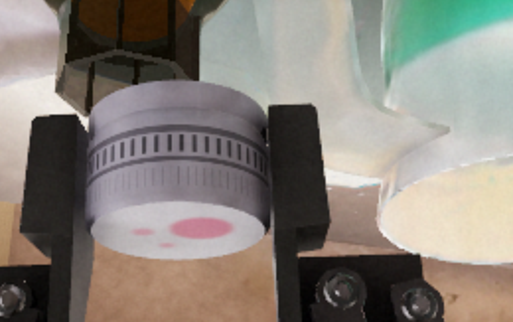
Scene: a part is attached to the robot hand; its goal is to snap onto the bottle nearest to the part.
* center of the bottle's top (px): (127, 91)
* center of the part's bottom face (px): (177, 126)
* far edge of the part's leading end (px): (173, 163)
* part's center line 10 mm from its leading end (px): (177, 182)
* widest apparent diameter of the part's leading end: 180 px
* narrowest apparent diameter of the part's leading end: 83 px
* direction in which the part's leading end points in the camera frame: [0.00, -0.91, 0.40]
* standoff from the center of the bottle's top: 5.0 mm
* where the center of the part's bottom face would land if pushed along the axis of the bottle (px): (178, 99)
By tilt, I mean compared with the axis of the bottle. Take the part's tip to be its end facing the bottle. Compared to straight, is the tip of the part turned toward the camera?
Yes
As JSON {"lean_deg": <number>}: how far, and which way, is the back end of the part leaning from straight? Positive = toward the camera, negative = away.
{"lean_deg": -2}
